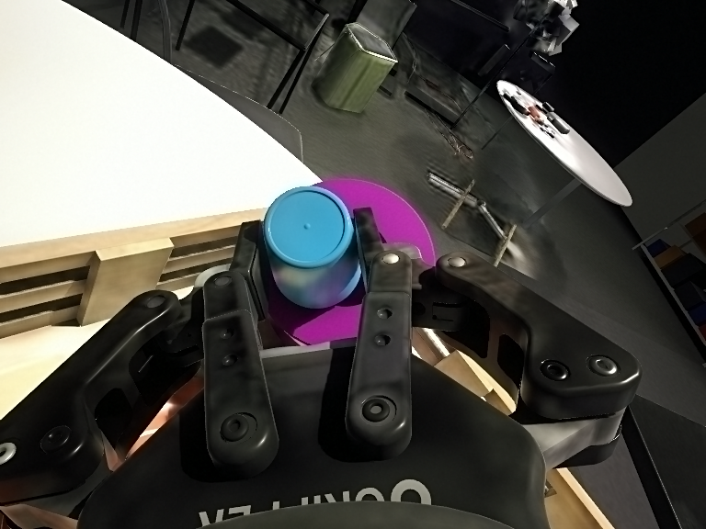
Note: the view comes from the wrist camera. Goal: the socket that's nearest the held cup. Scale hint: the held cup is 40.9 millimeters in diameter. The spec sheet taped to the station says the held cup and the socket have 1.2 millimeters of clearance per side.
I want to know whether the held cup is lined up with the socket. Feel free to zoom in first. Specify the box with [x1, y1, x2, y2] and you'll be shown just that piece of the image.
[170, 110, 460, 400]
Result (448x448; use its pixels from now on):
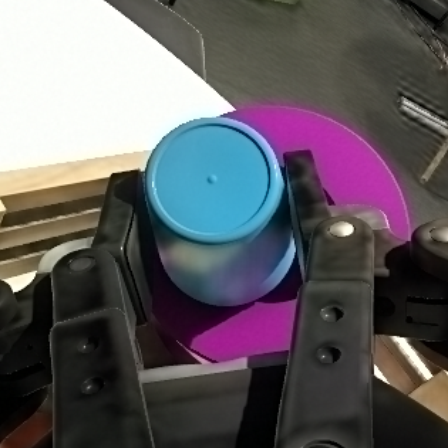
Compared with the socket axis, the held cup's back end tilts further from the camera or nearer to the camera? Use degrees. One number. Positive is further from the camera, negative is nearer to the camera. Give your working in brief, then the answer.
Leading end at (227, 238)
50 mm back along its center line: (212, 183)
If it were straight, that would be at (214, 178)
The difference has a component of 4.3 px nearer to the camera
At about 4.16 px/mm, that's 4.3 / 4.16 = 1.0 mm
Its back end leans asin(1.0 / 50) = 1° that way, so its leading end points further from the camera
So: -1
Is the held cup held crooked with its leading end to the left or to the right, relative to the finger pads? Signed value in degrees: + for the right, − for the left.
-1
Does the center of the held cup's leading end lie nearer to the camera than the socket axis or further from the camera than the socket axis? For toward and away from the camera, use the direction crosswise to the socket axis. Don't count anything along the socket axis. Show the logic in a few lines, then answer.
Leading end at (227, 238), socket at (271, 232)
Gap along the axis ≈ 3.3 mm
Pushed straight in, it lands at (228, 241)
Its miss has a component of 4.6 px nearer to the camera
Scale that way ≈ 3.17 px/mm
Offset = 4.6 / 3.17 = 1.5 mm
So: Nearer
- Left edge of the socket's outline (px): (199, 239)
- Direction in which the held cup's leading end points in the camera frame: [-0.01, 0.25, 0.97]
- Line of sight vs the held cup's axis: 15°
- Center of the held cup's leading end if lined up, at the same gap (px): (271, 229)
